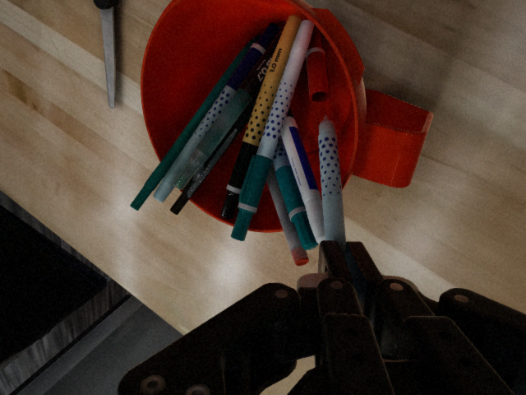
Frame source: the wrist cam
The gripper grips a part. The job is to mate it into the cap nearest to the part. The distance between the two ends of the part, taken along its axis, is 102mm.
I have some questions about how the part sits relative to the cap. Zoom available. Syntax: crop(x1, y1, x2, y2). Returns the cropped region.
crop(260, 50, 360, 150)
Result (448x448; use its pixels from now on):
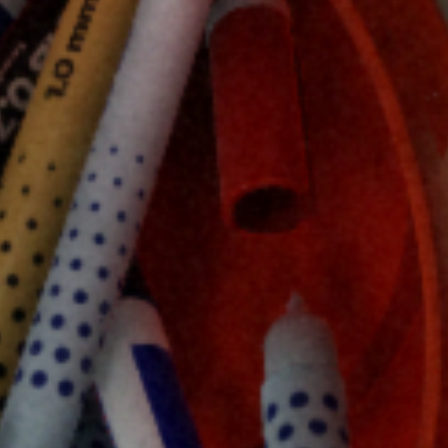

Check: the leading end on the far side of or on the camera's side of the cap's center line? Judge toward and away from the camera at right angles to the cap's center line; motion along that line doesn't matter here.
Camera's side

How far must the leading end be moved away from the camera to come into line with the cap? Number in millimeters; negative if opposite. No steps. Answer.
2.5

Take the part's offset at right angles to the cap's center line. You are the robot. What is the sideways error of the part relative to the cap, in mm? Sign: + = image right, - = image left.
+2.4 mm

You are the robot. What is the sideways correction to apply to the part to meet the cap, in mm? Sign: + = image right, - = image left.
-2.4 mm

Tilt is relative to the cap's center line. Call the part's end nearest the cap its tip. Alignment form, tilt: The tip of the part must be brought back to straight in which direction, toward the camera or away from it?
The tip must be brought back 4° toward the camera.

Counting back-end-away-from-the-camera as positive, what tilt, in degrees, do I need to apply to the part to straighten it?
4 degrees

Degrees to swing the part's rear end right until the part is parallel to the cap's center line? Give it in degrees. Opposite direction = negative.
1

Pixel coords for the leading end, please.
(295, 292)

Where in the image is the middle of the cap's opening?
(268, 210)

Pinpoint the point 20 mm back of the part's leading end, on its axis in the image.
(305, 423)

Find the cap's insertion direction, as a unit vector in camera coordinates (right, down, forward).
[-0.01, -0.90, 0.43]

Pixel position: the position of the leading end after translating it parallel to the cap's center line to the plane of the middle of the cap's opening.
(285, 195)
